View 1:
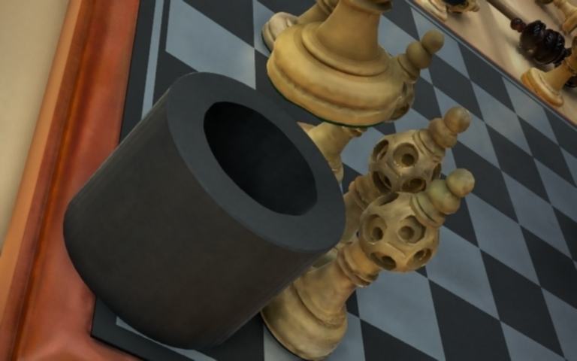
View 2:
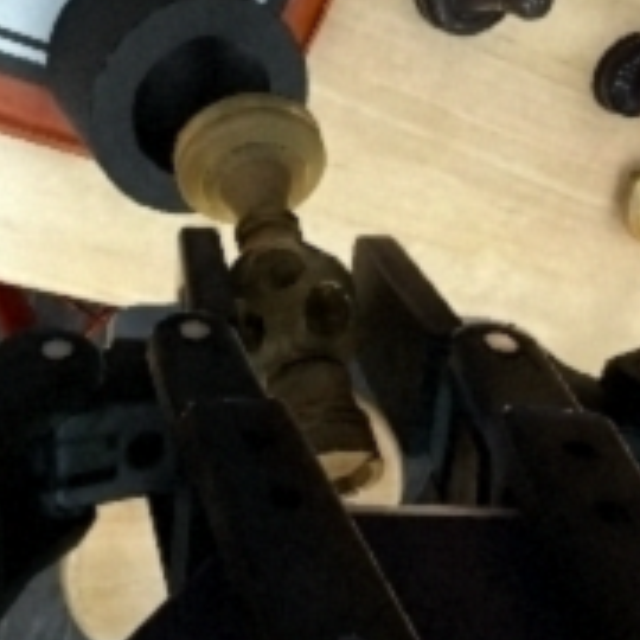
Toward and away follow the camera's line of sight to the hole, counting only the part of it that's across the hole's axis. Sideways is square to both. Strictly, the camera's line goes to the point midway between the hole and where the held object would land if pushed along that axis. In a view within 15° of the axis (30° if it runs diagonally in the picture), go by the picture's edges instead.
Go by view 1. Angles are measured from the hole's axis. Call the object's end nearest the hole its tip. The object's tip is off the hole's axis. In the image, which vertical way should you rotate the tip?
Up
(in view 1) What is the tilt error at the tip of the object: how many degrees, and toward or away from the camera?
7° away from the camera
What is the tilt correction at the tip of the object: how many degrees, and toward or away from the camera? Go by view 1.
7° toward the camera
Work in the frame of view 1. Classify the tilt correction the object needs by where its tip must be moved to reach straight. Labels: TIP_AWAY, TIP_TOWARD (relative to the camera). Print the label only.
TIP_TOWARD
